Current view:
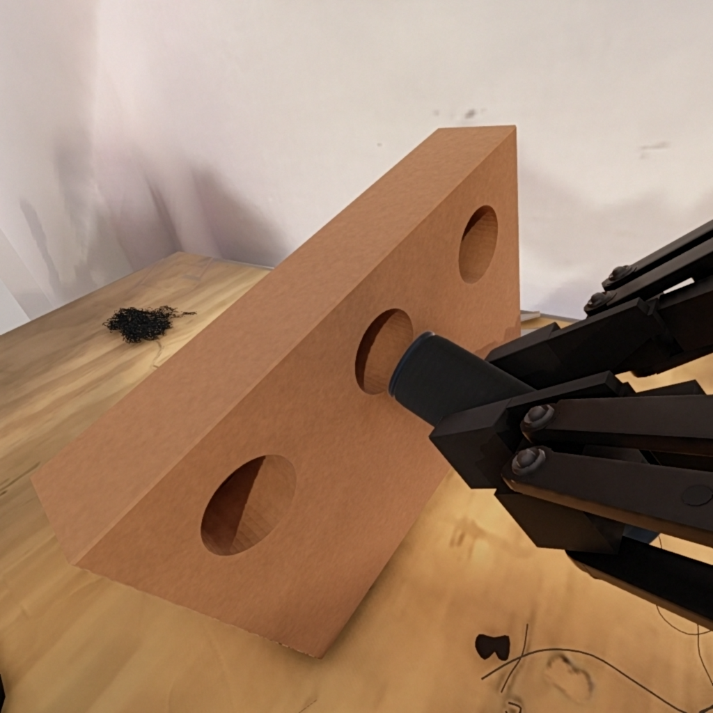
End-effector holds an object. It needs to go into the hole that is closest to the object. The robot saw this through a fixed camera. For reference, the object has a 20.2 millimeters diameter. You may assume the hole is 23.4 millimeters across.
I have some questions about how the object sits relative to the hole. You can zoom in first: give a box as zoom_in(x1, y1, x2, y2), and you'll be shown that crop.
zoom_in(310, 240, 540, 470)
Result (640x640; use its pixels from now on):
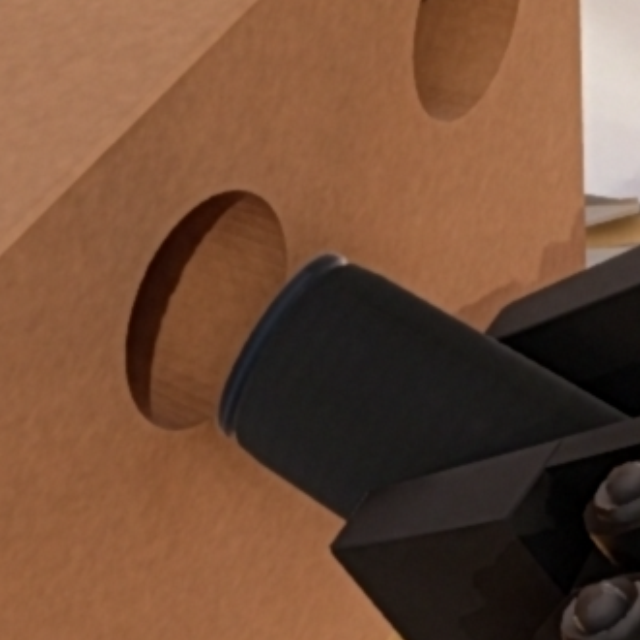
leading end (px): (277, 342)
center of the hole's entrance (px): (211, 313)
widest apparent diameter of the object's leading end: 213 px
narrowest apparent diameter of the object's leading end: 51 px
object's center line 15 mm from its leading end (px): (419, 431)
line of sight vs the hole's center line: 55.9°
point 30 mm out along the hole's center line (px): (513, 434)
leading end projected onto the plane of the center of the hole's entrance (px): (227, 323)
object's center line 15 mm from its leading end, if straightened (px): (421, 401)
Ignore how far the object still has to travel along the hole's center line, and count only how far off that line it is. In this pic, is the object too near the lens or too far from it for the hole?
Too far
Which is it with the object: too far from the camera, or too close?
Too far from the camera, 3.2 mm.
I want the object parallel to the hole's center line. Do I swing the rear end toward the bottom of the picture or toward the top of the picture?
up
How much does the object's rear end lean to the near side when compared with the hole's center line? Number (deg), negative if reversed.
-16.4
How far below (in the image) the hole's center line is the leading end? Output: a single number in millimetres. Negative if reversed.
0.3
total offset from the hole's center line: 3.2 mm
